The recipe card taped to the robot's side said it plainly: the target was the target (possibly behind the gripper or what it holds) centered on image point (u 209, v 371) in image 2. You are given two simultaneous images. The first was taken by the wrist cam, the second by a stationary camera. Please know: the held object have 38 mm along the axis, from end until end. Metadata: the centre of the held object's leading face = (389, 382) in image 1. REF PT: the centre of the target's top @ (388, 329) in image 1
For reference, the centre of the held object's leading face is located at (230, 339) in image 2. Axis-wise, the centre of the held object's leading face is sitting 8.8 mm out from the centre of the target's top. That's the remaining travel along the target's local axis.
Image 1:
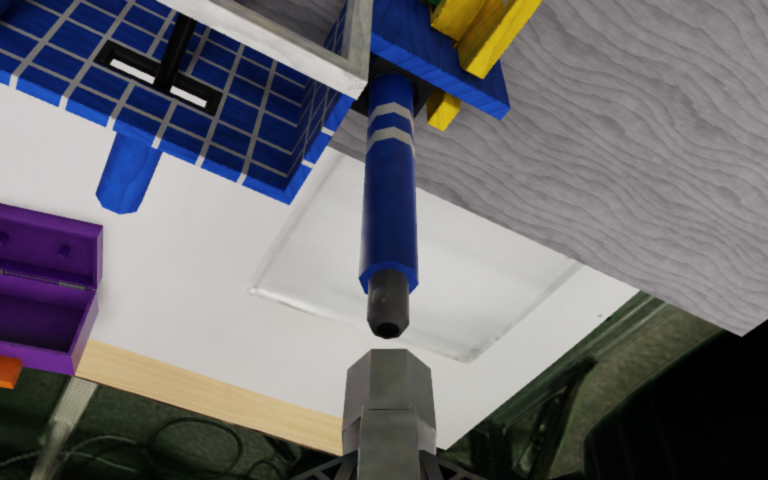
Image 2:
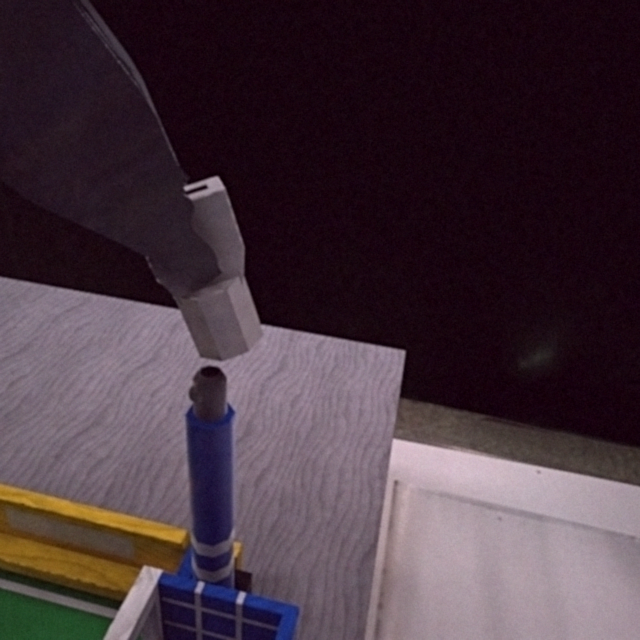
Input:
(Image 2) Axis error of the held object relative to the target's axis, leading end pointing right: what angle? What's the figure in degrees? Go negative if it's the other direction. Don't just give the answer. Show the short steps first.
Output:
Leading end at (230, 339)
10 mm back along its center line: (217, 306)
If it were straight, that would be at (230, 303)
The difference has a component of 12.8 px left
At about 4.3 px/mm, that's 12.8 / 4.3 = 3.0 mm
Its tail end leans asin(3.0 / 10) = 17° that way, so its leading end points right
Answer: 17
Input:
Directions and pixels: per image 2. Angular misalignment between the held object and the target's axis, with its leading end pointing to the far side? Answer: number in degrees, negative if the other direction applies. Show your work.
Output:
Leading end at (230, 339)
10 mm back along its center line: (217, 306)
If it were straight, that would be at (230, 303)
The difference has a component of 0.8 px to the near side
At about 2.08 px/mm, that's 0.8 / 2.08 = 0.4 mm
Its tail end leans asin(0.4 / 10) = 2° that way, so its leading end points to the far side
Answer: 2
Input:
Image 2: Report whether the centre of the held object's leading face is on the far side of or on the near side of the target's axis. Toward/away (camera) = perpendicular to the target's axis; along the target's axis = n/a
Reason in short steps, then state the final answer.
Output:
Image 2: leading end at (230, 339), target at (209, 371)
Image 1: leading end at (389, 382), target at (388, 329)
Let g be the gap along the axis, d the offset away from image 2's camera, and s the offset to the right in image 2
s ≈ 5.0 mm
In image 2 it looks 7.7 mm out along the axis: 0.81 g + 0.59 d - 0.01 s = 7.7
In image 1 it looks 0.4 mm across the axis (right is positive): 0.99 d - 0.15 s = 0.4
Solving: g = 8.7 mm, d = 1.2 mm
Answer: far side
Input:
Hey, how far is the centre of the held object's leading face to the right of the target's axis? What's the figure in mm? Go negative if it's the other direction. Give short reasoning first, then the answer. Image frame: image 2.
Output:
Leading end at (230, 339), target at (209, 371)
Gap along the axis ≈ 8.8 mm
Pushed straight on, it lands at (229, 368)
Its miss has a component of 20.1 px right
Scale that way ≈ 4.04 px/mm
Offset = 20.1 / 4.04 = 5.0 mm
Answer: 5.0
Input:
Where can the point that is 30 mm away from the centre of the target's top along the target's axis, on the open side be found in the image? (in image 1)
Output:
(386, 470)
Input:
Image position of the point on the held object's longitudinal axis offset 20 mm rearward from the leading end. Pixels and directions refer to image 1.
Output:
(389, 456)
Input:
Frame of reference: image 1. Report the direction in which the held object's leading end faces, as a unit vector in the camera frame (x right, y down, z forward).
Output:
[0.01, -0.43, 0.90]
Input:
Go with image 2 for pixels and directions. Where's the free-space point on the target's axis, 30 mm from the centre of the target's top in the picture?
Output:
(207, 262)
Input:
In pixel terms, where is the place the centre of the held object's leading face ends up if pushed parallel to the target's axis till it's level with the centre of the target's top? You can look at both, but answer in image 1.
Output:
(389, 346)
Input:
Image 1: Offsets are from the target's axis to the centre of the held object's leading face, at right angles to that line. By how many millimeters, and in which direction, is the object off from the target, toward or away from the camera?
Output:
5.1 mm away from the camera
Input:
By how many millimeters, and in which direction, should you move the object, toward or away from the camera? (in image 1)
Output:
5.1 mm toward the camera
